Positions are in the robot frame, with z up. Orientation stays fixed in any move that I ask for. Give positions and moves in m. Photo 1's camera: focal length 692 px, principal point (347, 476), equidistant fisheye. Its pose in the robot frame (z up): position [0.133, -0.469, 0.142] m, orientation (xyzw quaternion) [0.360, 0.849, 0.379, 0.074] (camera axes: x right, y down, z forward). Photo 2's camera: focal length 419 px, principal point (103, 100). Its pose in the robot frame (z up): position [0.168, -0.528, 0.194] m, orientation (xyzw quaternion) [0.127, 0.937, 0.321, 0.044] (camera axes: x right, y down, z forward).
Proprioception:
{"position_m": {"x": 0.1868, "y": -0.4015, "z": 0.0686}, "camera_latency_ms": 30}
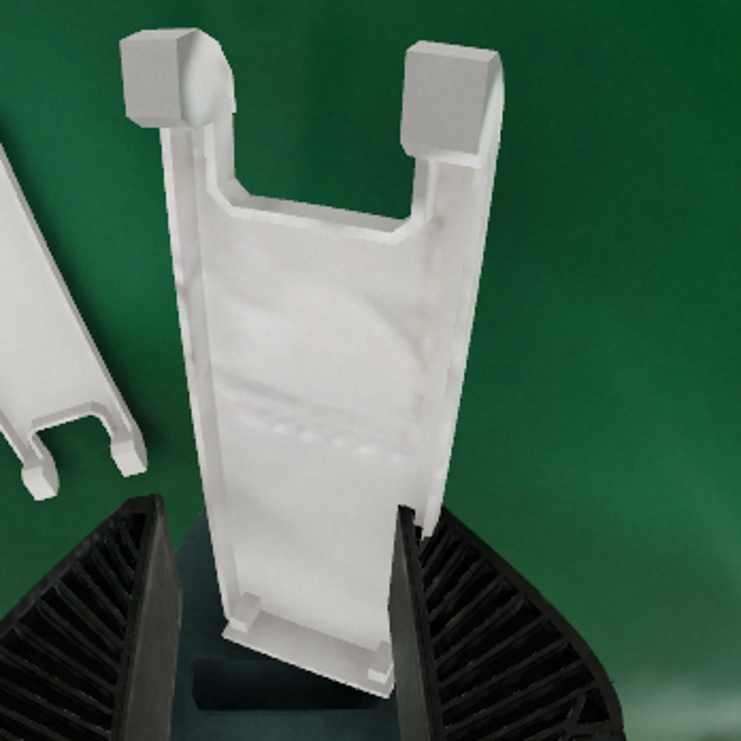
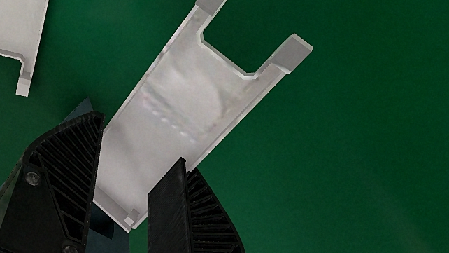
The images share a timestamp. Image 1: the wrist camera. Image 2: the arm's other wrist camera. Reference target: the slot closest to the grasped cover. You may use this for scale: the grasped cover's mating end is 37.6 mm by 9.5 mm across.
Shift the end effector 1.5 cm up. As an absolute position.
{"x": 0.1868, "y": -0.4015, "z": 0.0836}

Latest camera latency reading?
30 ms

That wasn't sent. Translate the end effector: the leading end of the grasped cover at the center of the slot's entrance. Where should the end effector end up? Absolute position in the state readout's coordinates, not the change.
{"x": 0.1984, "y": -0.3975, "z": 0.0700}
